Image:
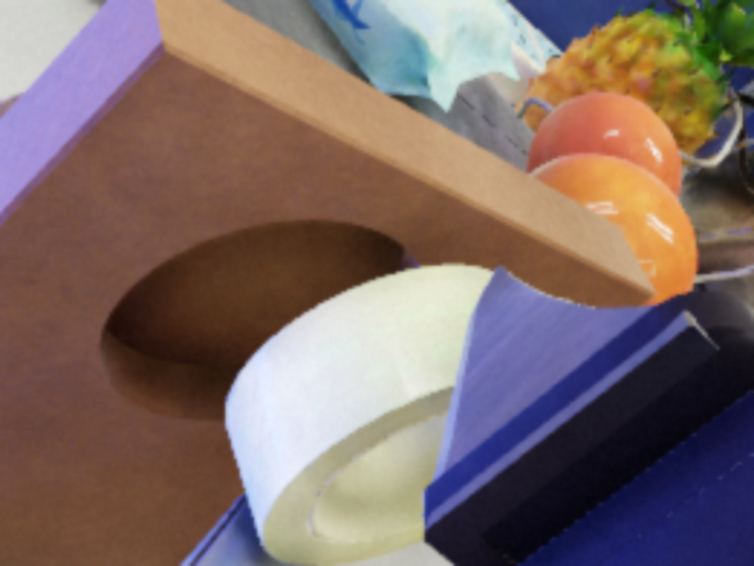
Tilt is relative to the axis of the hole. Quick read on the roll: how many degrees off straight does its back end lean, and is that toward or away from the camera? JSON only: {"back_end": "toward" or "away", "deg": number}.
{"back_end": "away", "deg": 4}
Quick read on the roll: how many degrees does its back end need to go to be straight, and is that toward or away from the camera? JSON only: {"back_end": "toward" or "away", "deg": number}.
{"back_end": "toward", "deg": 4}
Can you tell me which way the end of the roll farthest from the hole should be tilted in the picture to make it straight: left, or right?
Left
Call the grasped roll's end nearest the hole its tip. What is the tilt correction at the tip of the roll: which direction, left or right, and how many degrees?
Right, 6°
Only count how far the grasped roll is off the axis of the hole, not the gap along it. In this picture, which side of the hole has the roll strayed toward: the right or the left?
It has strayed toward the right.
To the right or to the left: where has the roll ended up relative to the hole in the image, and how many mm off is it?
To the right, 14.1 mm
